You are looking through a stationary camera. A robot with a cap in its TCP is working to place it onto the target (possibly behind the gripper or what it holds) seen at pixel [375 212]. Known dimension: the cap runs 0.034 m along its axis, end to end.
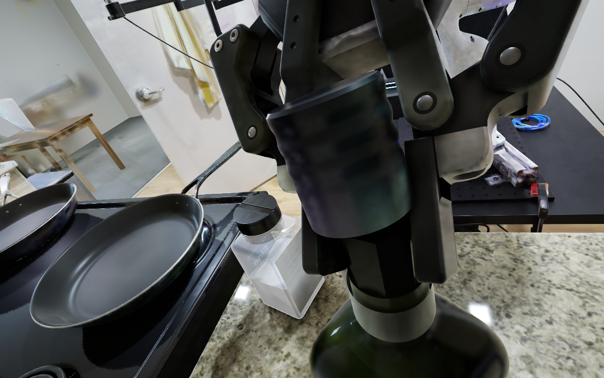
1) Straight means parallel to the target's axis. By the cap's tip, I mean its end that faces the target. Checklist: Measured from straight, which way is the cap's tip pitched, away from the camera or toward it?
The tip is pitched 13° toward the camera.
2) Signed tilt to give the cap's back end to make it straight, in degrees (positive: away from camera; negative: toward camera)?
-13°
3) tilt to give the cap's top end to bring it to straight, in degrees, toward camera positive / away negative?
+13°
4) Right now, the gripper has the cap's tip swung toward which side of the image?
Right
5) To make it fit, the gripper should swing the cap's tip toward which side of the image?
Left
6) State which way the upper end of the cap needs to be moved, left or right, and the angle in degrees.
Right, 6 degrees
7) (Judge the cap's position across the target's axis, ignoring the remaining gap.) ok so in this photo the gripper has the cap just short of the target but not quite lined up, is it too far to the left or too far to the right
too far to the left
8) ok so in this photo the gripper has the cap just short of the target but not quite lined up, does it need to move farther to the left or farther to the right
farther to the right
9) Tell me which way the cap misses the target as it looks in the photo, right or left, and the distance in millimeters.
Left, 4 millimeters
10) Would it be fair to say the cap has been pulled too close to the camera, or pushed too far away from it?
pulled
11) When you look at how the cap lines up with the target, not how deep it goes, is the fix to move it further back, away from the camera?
Yes
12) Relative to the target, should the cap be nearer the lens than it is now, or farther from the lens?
Farther
